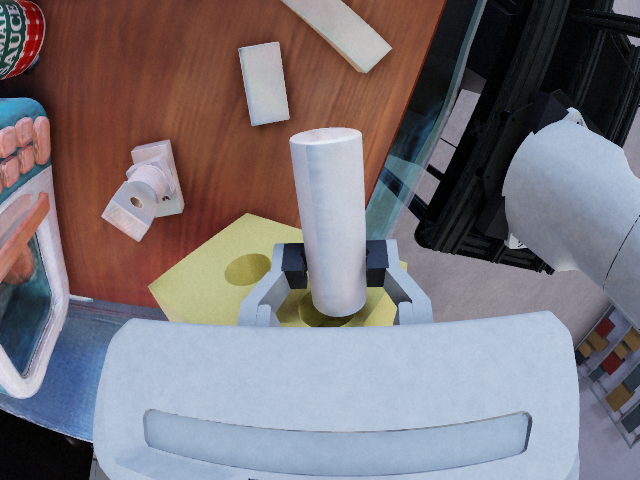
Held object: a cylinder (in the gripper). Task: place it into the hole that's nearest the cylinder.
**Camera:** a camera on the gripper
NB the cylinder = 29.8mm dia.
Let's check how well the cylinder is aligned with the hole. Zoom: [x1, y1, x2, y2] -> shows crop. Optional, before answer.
[210, 80, 500, 370]
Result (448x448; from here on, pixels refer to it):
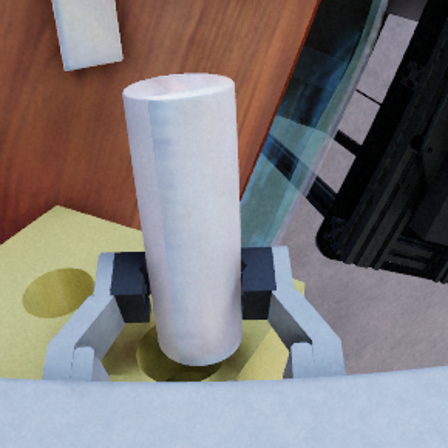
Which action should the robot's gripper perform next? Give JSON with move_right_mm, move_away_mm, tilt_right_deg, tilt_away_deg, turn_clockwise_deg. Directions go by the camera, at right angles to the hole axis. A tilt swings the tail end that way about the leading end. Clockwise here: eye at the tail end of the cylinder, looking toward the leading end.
{"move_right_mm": -7.1, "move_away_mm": 1.1, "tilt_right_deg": -2, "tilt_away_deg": -4, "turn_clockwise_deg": 0}
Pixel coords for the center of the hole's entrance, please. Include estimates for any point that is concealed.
(182, 349)
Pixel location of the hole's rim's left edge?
(136, 355)
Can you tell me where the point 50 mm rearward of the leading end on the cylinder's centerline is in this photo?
(189, 211)
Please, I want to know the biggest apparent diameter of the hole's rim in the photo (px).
92 px
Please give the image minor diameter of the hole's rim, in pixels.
68 px
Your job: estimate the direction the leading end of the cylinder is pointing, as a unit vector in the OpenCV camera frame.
[0.10, 0.85, 0.52]
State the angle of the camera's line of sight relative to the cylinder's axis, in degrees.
47.4°
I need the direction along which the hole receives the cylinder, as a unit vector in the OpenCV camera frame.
[0.13, 0.80, 0.58]
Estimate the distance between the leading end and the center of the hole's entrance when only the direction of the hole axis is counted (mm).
6.3 mm
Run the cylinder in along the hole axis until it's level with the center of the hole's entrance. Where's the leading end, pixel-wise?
(201, 348)
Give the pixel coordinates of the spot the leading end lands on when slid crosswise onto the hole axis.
(180, 337)
